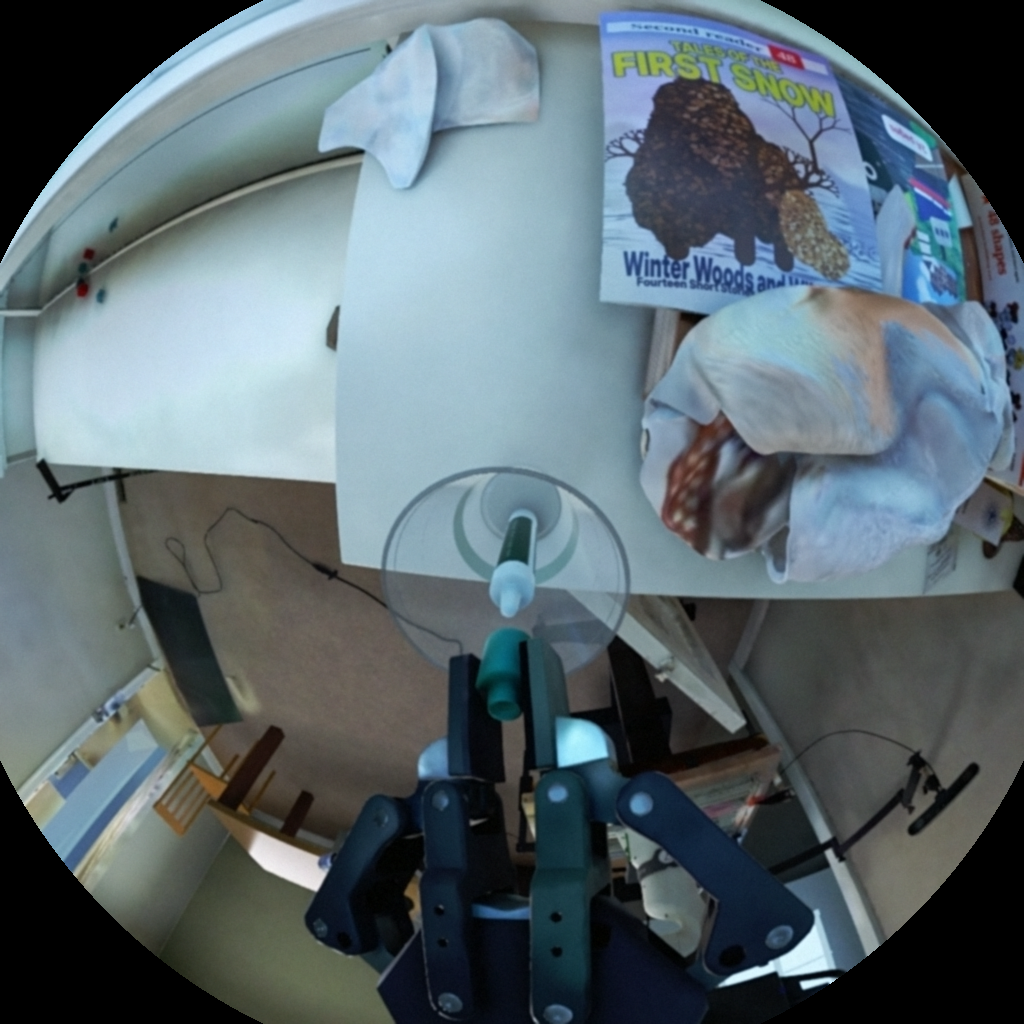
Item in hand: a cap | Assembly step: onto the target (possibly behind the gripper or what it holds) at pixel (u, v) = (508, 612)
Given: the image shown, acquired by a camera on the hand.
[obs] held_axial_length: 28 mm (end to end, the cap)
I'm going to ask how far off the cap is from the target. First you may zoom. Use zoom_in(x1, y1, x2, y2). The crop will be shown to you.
zoom_in(450, 580, 580, 710)
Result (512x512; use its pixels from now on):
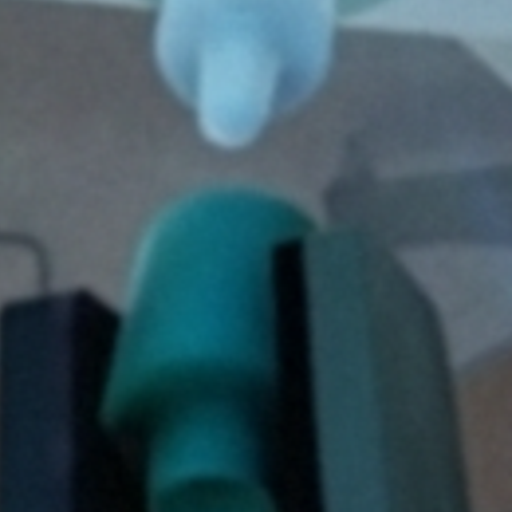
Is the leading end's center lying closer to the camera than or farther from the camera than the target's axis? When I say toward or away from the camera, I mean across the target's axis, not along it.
Farther
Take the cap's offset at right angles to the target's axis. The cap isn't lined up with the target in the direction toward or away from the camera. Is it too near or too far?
Too far
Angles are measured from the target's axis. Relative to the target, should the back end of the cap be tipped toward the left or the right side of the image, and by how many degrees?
Toward the left side, 2 degrees
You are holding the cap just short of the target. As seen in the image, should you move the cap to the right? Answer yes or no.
No
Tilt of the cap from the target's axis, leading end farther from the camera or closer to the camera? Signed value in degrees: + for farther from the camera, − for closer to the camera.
-4
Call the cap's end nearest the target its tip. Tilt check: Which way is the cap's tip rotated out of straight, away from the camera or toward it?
The tip is rotated 4° toward the camera.
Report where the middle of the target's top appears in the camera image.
[229, 128]
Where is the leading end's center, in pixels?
[240, 266]
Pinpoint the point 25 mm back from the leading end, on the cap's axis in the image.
[219, 488]
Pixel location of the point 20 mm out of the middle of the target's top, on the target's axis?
[207, 255]
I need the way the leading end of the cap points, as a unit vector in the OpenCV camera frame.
[0.06, -0.37, 0.93]
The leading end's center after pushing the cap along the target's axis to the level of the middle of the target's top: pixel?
[256, 153]
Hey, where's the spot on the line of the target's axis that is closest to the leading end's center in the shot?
[210, 240]
